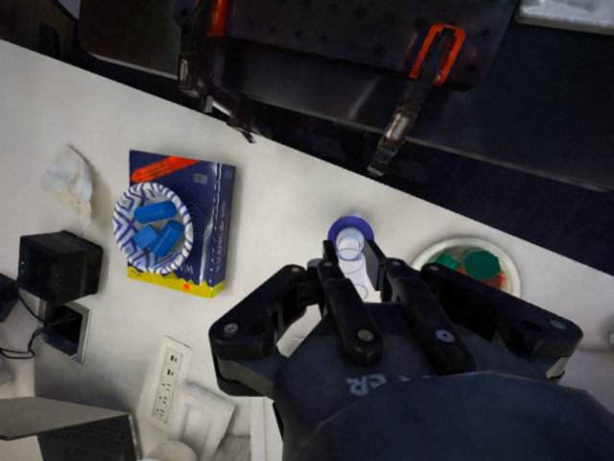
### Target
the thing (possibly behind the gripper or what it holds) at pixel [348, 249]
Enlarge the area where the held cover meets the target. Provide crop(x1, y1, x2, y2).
crop(280, 200, 380, 300)
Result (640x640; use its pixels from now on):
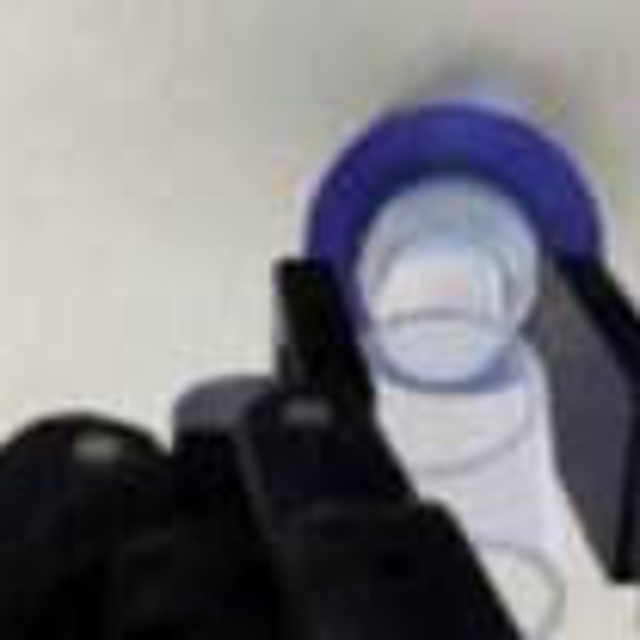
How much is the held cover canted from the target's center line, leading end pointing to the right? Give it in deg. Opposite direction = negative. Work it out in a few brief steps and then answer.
Leading end at (432,393)
10 mm back along its center line: (443,454)
If it were straight, that would be at (428,417)
The difference has a component of 15.8 px to the right
At about 9.16 px/mm, that's 15.8 / 9.16 = 1.7 mm
Its back end leans asin(1.7 / 10) = 10° that way, so its leading end points to the left
=> -10
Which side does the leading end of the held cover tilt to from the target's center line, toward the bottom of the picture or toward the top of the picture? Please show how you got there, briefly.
Leading end at (432,393)
10 mm back along its center line: (443,454)
If it were straight, that would be at (428,417)
The difference has a component of 39.0 px toward the bottom of the picture
At about 8.72 px/mm, that's 39.0 / 8.72 = 4.5 mm
Its back end leans asin(4.5 / 10) = 27° that way, so its leading end points toward the top of the picture
=> Up
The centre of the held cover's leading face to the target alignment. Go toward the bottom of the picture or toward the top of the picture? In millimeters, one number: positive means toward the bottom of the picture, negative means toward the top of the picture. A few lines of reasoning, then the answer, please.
Leading end at (432,393), target at (438,319)
Gap along the axis ≈ 27.4 mm
Pushed straight on, it lands at (441,339)
Its miss has a component of 19.8 px toward the bottom of the picture
Scale that way ≈ 7.23 px/mm
Offset = 19.8 / 7.23 = 2.7 mm
=> -2.7
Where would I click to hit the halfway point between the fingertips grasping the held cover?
(427,326)
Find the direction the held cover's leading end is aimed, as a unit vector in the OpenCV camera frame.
[0.02, -0.57, 0.82]
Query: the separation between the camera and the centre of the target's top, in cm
20.1 cm
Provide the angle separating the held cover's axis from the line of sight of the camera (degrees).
43°
